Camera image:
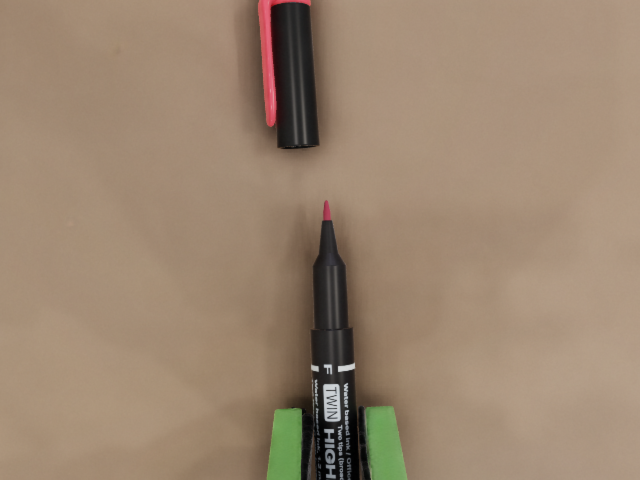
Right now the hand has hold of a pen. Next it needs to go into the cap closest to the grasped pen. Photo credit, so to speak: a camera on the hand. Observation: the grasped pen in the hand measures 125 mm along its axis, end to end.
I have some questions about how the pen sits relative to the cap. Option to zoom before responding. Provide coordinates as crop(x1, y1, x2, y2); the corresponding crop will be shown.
crop(230, 90, 450, 310)
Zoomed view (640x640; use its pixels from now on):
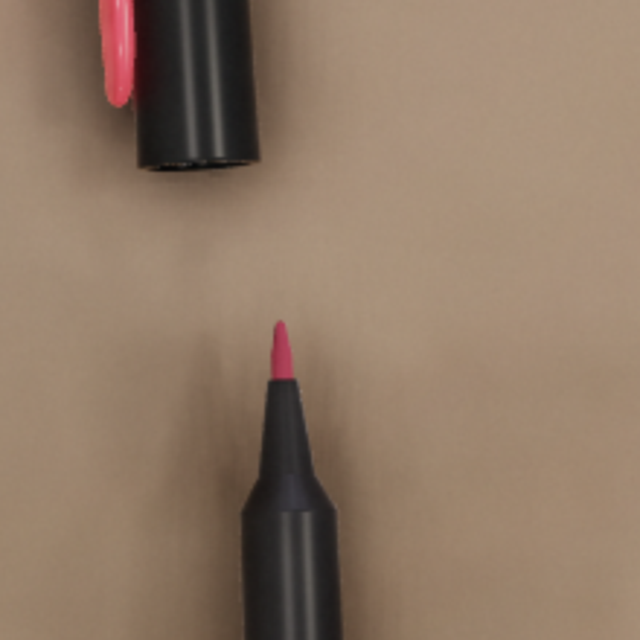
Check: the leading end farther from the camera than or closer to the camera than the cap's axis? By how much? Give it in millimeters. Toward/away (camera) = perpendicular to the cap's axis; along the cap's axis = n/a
Hard to tell from this view: probably between 12.0 mm closer and 3.0 mm farther. A closer look or another angle would help.
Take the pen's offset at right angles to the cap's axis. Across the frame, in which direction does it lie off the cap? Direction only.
right
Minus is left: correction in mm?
-6.1 mm
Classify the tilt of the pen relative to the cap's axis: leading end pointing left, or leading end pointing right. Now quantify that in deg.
1.2° right
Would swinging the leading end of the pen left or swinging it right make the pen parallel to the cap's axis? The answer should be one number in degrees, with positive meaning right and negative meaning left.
-1.2
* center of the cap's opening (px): (199, 166)
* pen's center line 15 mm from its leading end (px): (287, 495)
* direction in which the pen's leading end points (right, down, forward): [-0.04, -1.00, 0.03]
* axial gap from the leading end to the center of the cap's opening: 13.6 mm
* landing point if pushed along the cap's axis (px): (270, 159)
